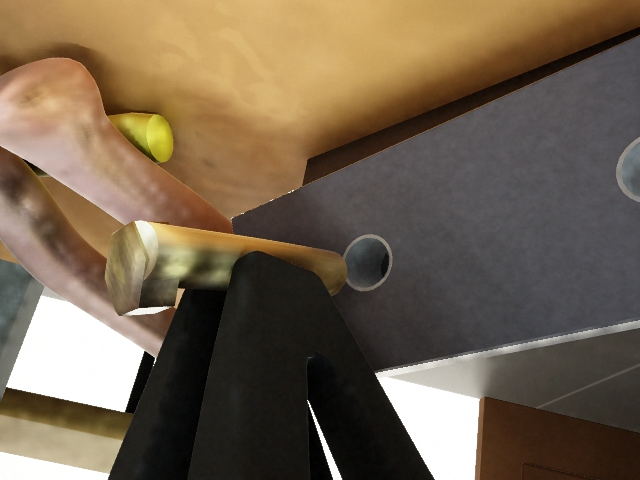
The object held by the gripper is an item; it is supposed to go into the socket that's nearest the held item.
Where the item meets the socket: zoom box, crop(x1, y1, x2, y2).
crop(150, 120, 480, 450)
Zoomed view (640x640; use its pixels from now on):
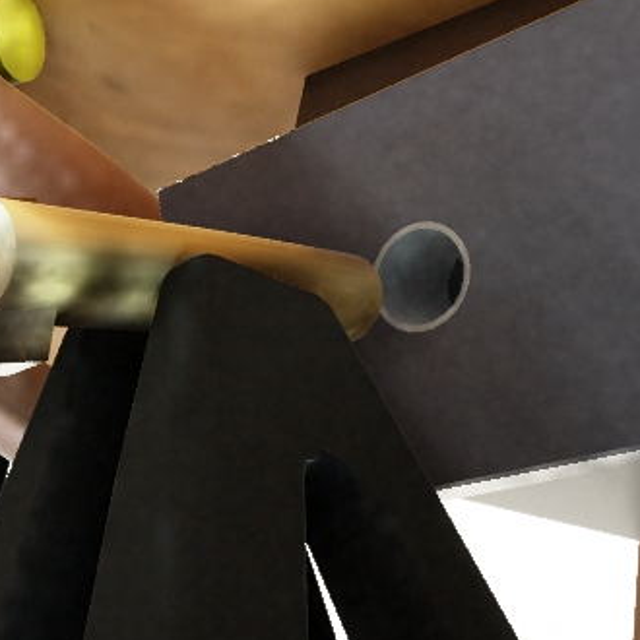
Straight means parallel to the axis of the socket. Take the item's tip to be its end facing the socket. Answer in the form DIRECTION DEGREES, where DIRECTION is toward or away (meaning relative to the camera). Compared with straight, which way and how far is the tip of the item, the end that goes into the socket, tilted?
away 4
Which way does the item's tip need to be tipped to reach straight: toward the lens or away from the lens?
Toward the lens, by 4°.
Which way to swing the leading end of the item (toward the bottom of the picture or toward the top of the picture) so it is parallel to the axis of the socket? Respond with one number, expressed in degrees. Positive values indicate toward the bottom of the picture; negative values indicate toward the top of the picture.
-1
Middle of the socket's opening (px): (419, 276)
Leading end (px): (348, 300)
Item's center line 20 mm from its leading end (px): (187, 282)
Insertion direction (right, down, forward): [0.66, 0.09, 0.74]
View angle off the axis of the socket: 38 deg
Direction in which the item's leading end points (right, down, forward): [0.60, 0.10, 0.79]
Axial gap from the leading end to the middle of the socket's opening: 9.2 mm
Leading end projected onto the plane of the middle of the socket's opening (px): (415, 305)
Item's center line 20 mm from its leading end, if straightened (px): (172, 287)
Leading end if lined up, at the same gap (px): (352, 270)
